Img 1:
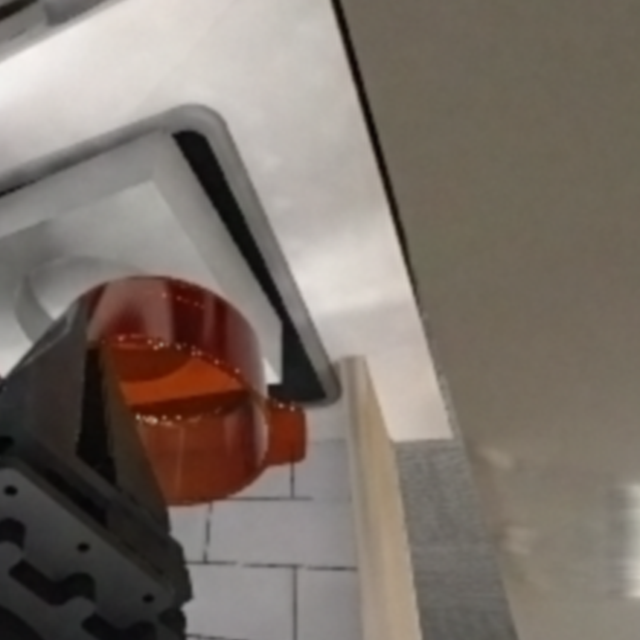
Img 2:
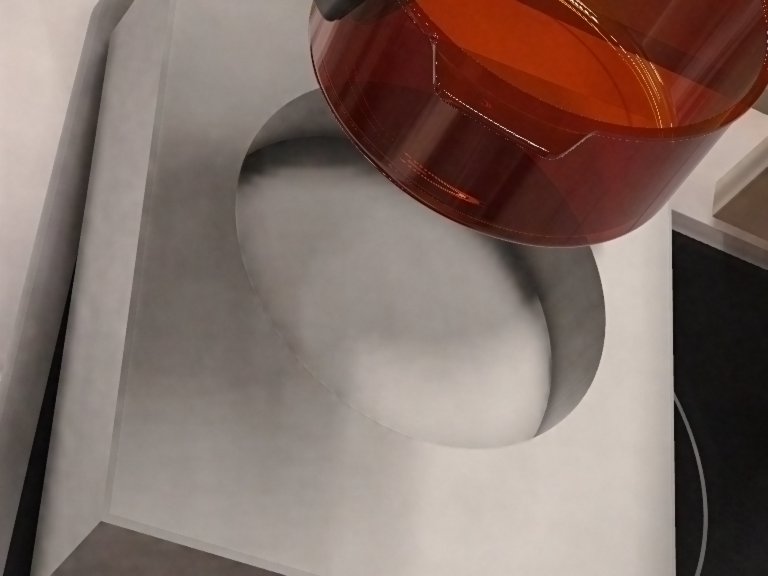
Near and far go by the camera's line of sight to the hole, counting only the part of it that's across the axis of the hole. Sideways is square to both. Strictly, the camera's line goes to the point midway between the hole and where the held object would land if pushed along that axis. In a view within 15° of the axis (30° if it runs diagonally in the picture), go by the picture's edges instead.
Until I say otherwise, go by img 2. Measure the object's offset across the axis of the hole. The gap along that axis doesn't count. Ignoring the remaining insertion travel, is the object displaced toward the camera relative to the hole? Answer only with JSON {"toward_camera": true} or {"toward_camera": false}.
{"toward_camera": false}
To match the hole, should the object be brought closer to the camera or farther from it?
Closer
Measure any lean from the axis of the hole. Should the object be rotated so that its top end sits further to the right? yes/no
yes
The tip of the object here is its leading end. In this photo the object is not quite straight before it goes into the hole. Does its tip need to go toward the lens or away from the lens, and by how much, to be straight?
Away from the lens, 2°
